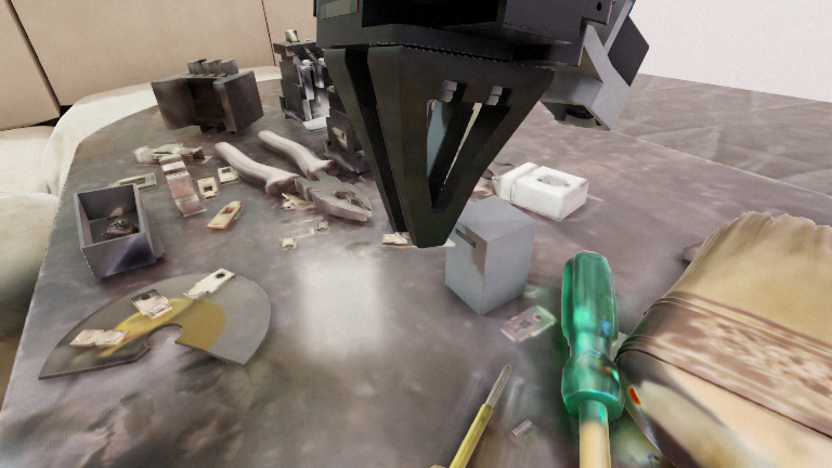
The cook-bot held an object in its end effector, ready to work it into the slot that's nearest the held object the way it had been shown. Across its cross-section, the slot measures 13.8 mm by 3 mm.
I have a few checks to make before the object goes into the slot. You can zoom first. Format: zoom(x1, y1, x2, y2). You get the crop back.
zoom(360, 180, 490, 310)
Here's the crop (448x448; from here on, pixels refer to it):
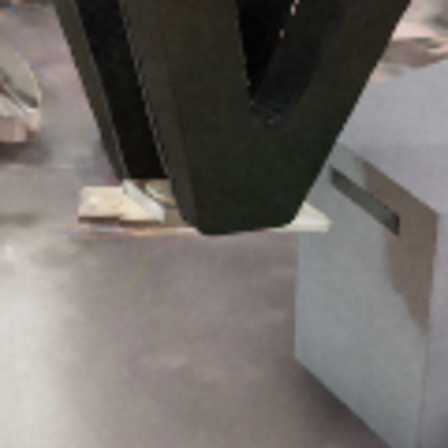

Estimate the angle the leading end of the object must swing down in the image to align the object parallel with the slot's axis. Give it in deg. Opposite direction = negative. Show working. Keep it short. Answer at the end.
Leading end at [302, 207]
20 mm back along its center line: [179, 201]
If it were straight, that would be at [175, 258]
The difference has a component of 50.9 px up in the image
At about 7.93 px/mm, that's 50.9 / 7.93 = 6.4 mm
Its rear end leans asin(6.4 / 20) = 19° that way, so its leading end points down in the image
=> -19

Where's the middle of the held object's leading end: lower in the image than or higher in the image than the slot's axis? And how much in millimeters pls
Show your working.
Leading end at [302, 207], slot at [362, 198]
Gap along the axis ≈ 9.6 mm
Pushed straight in, it lands at [359, 184]
Its miss has a component of 14.5 px up in the image
Scale that way ≈ 7.36 px/mm
Offset = 14.5 / 7.36 = 2.0 mm
=> 2.0 mm higher

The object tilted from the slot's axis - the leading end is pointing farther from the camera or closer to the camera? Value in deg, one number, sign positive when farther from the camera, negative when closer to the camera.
+13

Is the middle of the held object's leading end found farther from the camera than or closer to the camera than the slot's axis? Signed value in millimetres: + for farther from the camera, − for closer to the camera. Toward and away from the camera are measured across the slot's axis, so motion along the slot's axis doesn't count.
-0.6
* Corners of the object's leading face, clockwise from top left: [277, 183], [332, 219], [328, 232], [273, 195]
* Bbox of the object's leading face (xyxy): [273, 183, 332, 232]
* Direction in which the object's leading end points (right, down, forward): [0.81, 0.05, 0.58]
